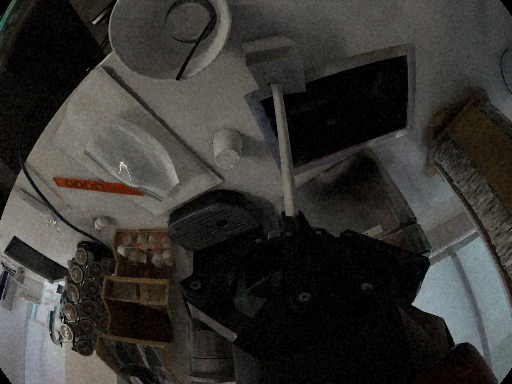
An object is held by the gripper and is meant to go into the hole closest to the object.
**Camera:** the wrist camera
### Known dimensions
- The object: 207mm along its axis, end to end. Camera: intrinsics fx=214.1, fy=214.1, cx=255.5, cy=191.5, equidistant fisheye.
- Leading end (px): (276, 84)
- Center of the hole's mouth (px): (270, 84)
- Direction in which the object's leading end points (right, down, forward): [-0.04, -0.93, 0.35]
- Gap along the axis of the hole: 2.3 mm
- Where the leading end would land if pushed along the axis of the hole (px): (275, 82)
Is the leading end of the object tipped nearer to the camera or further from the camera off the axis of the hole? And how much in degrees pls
Further, 20.3°
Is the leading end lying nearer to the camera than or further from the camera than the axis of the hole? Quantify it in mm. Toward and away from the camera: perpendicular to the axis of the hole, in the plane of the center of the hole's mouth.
Can't tell exactly from this view: somewhere between 7.0 mm nearer and 4.0 mm further. I'd look again from closer, or from another side.
